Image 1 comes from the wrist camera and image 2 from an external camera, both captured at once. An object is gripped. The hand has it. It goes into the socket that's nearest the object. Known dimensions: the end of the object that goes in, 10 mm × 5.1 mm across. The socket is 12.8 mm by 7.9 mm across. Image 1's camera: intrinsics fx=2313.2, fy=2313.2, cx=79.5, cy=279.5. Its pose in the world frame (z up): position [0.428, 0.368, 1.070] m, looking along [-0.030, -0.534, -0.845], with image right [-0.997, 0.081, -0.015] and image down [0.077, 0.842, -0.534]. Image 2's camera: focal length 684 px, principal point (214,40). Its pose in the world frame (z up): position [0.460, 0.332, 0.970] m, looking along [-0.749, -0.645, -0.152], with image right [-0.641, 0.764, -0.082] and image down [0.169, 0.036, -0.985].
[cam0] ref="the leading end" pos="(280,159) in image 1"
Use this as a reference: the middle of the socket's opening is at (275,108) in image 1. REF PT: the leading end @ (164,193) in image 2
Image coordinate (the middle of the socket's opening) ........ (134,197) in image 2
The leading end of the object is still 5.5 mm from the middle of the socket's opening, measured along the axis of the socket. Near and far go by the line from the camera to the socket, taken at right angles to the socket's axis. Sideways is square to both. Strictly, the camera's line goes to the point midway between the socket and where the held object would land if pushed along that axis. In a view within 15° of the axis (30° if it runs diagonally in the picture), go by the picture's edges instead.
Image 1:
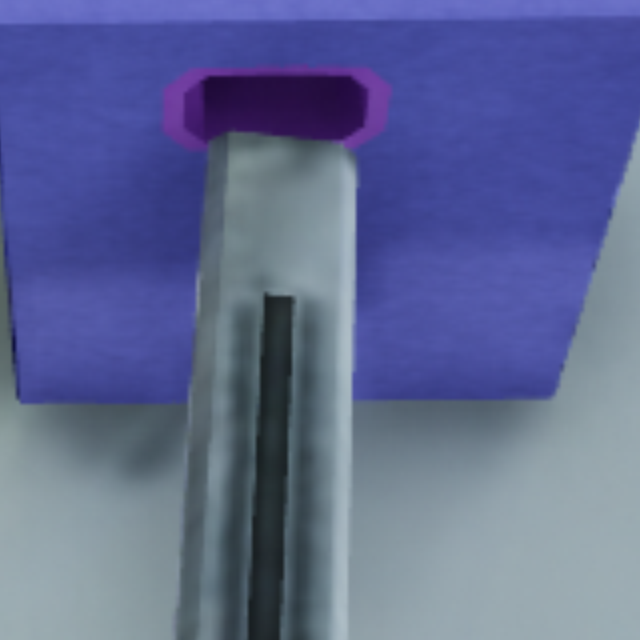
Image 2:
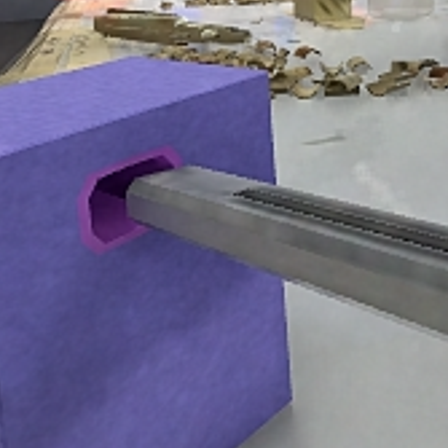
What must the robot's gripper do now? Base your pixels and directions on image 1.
Tilt the object's tail end 4.6 deg right and 3.8 deg away from the camera, pivoting on its leading end. Twist it 4.7 deg counterclockwise, as seen from its tail end. Shift the object 1.6 mm away from the camera. Then slide it straight in.
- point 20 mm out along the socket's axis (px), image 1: (289,355)
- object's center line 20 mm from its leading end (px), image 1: (269,407)
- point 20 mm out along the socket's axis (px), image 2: (262,240)
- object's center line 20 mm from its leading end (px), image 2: (294,232)
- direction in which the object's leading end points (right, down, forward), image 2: [-0.64, -0.01, 0.77]
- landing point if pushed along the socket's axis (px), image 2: (133,183)
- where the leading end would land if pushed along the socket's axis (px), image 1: (277,94)
